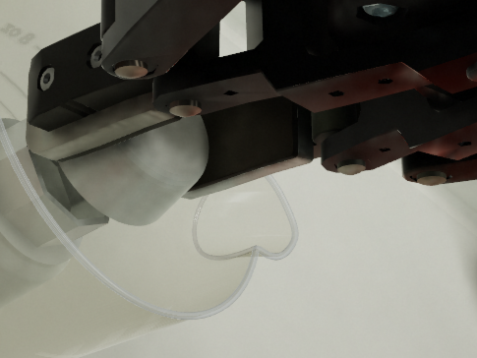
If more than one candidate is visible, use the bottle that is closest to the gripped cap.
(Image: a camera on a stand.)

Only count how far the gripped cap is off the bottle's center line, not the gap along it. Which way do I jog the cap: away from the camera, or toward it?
toward
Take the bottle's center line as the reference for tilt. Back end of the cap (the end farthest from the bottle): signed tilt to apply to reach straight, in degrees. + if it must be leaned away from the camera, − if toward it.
2.9°
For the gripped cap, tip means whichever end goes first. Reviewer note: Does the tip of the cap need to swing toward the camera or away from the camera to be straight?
The tip needs to swing 2.9° toward the camera.
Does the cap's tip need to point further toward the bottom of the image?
No
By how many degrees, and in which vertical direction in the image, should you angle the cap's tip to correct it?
7.7° up
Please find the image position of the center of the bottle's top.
[73, 167]
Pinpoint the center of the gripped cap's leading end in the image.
[110, 155]
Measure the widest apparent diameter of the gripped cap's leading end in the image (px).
160 px
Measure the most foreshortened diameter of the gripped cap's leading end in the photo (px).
92 px
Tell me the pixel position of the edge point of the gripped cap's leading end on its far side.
[149, 133]
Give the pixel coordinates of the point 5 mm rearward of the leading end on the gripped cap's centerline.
[126, 142]
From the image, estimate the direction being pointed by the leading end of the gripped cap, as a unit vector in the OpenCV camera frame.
[-0.66, 0.50, 0.56]
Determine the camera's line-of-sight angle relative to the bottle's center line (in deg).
56.0°
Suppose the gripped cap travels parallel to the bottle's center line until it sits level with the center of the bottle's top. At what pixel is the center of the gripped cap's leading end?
[87, 167]
